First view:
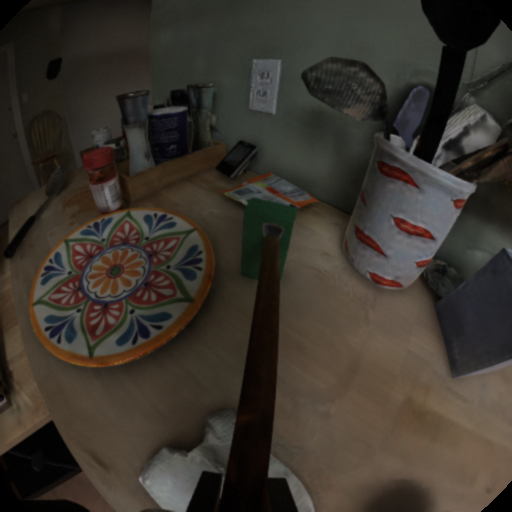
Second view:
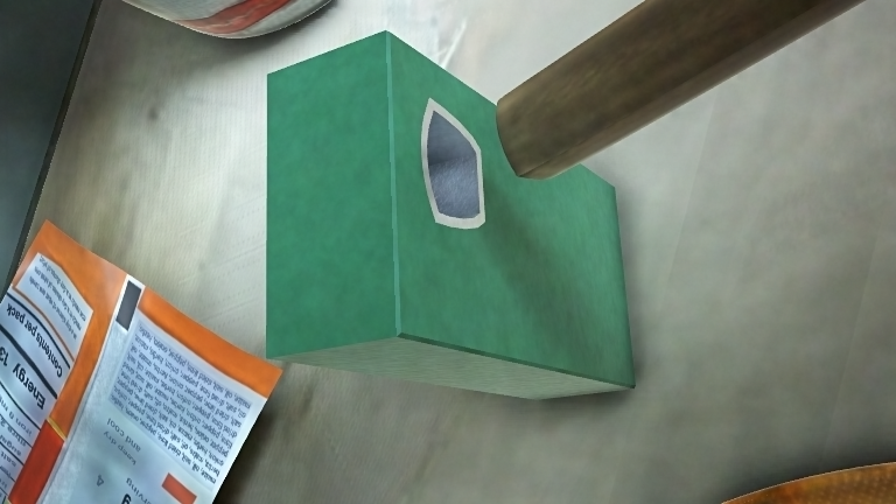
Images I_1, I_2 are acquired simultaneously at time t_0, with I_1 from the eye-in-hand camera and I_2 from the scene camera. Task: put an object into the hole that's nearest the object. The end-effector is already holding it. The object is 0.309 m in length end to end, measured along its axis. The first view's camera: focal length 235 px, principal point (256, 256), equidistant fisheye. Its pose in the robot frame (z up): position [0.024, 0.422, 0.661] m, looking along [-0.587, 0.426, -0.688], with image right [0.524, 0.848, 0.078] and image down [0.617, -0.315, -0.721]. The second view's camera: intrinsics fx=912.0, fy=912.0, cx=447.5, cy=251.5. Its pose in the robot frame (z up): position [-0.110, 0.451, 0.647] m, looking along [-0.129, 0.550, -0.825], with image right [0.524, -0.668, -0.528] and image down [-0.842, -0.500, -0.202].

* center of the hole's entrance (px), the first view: (272, 231)
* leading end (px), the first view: (271, 241)
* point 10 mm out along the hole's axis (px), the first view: (270, 237)
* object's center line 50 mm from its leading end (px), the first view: (269, 271)
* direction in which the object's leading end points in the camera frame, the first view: [0.09, -0.53, 0.84]
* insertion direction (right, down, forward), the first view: [0.29, -0.64, 0.71]
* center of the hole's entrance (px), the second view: (453, 169)
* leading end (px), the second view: (521, 145)
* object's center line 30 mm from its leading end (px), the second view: (677, 52)
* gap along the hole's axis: 11.9 mm
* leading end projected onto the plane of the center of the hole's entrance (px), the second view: (460, 162)
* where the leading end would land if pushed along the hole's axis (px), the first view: (274, 233)

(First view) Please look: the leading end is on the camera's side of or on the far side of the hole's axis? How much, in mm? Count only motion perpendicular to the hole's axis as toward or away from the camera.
far side, 1.8 mm

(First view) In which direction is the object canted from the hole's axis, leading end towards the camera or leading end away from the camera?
away

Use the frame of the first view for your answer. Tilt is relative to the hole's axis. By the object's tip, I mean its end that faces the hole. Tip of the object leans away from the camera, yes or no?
Yes

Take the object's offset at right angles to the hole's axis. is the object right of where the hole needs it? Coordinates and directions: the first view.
yes

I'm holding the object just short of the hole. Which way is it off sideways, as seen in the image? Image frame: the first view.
Right.

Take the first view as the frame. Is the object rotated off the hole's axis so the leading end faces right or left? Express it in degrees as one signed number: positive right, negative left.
-8

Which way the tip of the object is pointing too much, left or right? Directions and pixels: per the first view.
It points too much to the left.
